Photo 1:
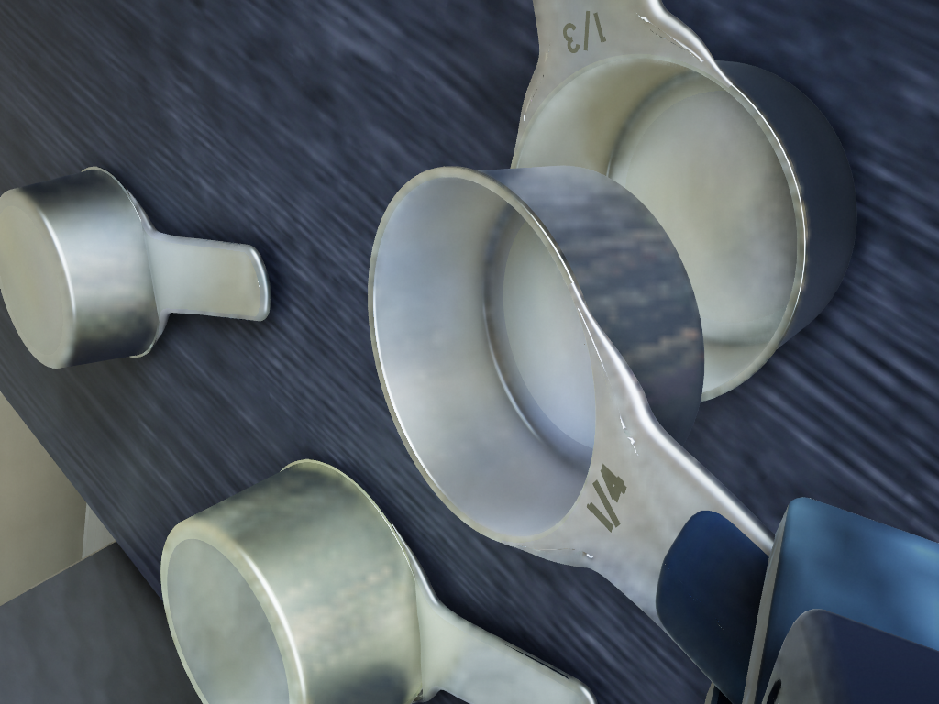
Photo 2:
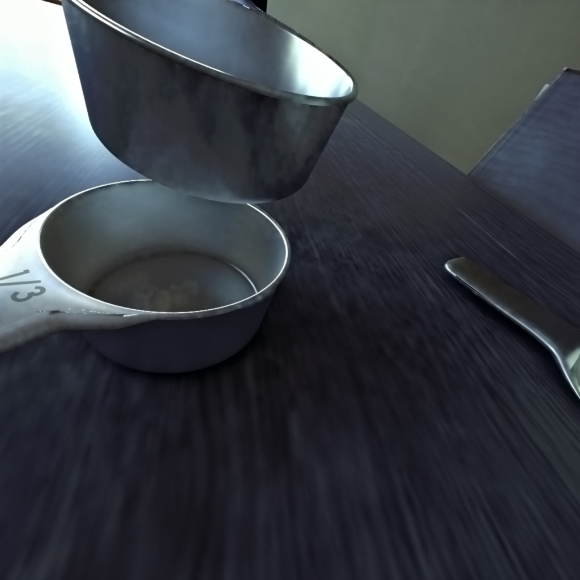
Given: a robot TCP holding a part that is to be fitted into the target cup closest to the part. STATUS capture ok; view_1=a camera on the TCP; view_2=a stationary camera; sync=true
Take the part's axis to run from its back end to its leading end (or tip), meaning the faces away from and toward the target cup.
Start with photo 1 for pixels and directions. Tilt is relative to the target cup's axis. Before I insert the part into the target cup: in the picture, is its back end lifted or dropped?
Lifted
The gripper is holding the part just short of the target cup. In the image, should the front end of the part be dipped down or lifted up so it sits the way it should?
up
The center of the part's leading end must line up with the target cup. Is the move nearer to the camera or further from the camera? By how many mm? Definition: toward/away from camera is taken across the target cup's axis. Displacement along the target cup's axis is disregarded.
further, 0.6 mm
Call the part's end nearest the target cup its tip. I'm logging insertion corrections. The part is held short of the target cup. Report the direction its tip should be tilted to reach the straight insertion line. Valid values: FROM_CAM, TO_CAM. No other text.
FROM_CAM
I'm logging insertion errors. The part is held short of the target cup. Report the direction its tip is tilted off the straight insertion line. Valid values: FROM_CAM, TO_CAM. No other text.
TO_CAM
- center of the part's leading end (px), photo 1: [586, 326]
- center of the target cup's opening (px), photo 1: [638, 234]
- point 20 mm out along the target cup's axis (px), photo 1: [570, 255]
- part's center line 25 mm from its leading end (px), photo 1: [467, 361]
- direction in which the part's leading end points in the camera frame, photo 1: [0.80, -0.23, 0.55]
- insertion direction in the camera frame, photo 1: [0.69, -0.25, 0.67]
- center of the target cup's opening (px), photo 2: [179, 230]
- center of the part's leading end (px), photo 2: [211, 141]
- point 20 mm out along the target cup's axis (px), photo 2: [178, 160]
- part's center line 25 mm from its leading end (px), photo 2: [229, 26]
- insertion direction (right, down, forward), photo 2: [-0.23, 0.73, 0.64]
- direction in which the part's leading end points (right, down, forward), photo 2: [-0.33, 0.62, 0.71]
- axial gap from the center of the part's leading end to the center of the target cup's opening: 22.6 mm
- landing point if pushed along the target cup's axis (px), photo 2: [207, 216]
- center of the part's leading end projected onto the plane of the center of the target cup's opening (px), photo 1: [662, 297]
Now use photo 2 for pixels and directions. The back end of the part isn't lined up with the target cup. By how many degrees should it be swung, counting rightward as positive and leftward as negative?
-4°
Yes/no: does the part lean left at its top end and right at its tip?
no
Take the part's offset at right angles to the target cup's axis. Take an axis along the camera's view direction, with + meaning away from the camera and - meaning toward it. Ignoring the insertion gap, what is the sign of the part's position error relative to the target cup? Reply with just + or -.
+
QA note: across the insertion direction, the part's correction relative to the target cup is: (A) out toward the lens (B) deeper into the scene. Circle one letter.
A
